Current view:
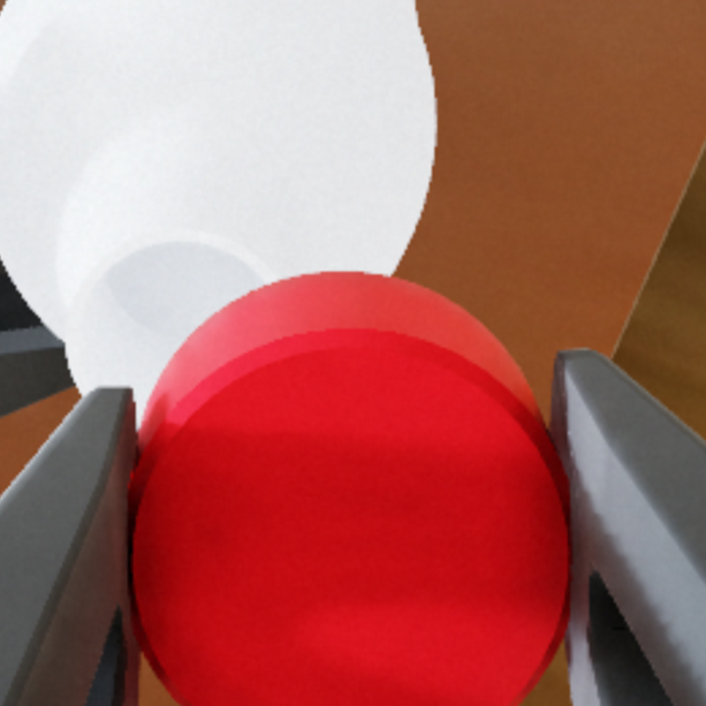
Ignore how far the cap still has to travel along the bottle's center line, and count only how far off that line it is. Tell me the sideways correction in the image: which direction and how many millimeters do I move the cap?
Left, 14 mm
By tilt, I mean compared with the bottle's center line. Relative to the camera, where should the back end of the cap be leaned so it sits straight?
Away from the camera
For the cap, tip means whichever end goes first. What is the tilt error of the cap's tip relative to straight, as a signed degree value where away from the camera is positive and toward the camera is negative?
+5°
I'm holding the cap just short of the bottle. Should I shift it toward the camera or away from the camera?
I should shift it away from the camera.
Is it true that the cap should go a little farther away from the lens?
Yes
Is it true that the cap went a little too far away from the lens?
No
